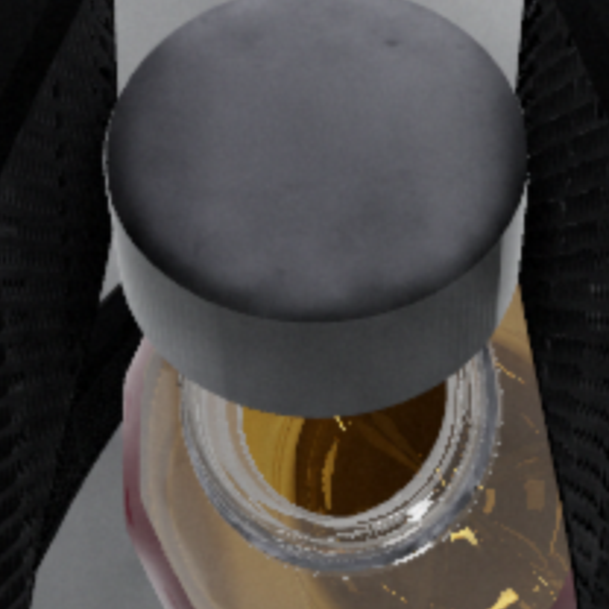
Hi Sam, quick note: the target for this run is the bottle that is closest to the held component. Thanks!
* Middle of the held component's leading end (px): [319, 237]
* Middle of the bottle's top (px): [323, 377]
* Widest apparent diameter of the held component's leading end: 402 px
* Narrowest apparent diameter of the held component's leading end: 332 px
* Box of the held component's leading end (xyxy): [120, 86, 520, 420]
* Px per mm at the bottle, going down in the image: 12.1
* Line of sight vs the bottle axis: 9 degrees
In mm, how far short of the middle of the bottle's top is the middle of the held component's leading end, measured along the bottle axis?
Hard to tell when looking along the axis: roughly 20 to 36 mm. A side view would help.
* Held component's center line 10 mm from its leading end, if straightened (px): [302, 211]
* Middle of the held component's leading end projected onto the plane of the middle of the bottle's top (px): [353, 288]
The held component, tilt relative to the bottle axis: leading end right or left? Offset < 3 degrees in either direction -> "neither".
Left
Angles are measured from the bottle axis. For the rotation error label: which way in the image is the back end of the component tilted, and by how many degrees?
Right, 5°
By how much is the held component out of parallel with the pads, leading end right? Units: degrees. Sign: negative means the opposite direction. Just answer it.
2
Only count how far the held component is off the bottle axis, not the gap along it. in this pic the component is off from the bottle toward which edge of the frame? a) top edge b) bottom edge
a
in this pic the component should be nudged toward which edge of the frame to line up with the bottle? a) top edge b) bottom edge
b
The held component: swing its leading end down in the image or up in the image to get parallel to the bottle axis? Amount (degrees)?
Up, 27 degrees
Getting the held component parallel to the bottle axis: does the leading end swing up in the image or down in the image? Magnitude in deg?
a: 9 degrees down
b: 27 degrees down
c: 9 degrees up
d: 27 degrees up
d
